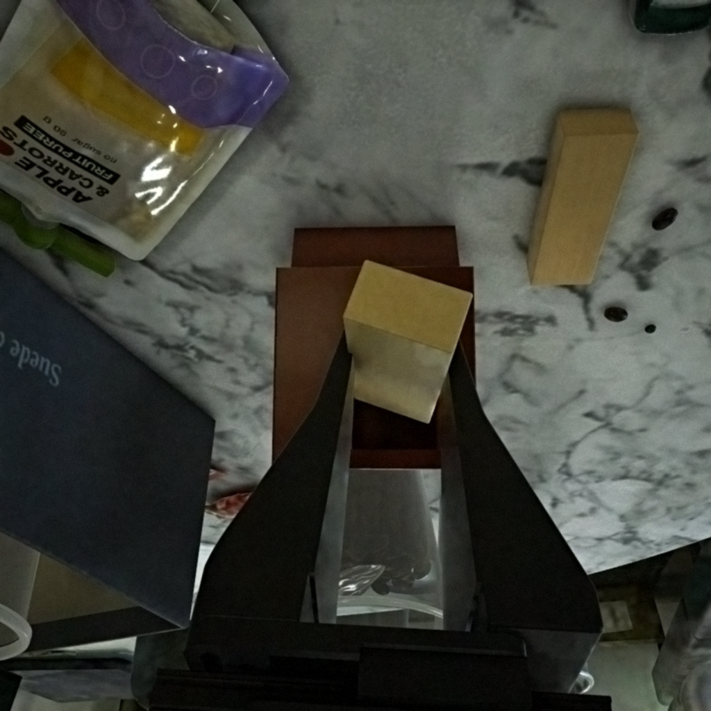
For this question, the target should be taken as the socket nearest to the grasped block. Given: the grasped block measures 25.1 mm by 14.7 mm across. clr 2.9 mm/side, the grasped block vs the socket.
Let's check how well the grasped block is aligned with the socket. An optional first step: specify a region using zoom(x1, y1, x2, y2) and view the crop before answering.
zoom(230, 290, 490, 550)
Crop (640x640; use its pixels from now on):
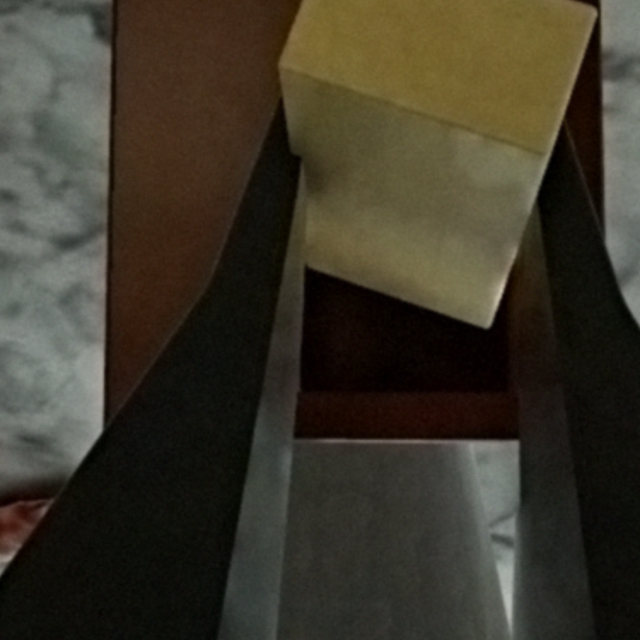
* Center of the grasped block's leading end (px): [414, 246]
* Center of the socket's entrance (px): [407, 314]
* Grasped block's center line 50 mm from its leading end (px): [428, 123]
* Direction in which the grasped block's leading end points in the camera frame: [0.03, 0.30, 0.95]
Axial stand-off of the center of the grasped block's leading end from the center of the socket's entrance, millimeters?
Can't tell exactly from nearly end-on: probably 0 to 23 mm. A look from the side would help.
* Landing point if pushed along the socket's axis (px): [413, 250]
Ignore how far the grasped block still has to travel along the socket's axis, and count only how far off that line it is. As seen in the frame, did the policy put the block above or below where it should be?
Above
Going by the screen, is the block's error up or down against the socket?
The error is up on the screen.
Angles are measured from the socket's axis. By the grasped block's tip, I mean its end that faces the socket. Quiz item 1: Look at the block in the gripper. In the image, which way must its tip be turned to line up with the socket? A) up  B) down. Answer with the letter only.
A
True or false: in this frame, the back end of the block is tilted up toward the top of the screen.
True
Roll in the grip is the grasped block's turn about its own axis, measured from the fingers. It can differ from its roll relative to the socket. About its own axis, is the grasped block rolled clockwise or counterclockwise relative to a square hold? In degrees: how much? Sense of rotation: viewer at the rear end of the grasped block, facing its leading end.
Clockwise, 17°
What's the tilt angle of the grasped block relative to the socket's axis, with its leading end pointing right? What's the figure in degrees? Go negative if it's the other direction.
0
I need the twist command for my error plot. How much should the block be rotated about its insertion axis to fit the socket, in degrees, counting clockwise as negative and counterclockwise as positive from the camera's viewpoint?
19°
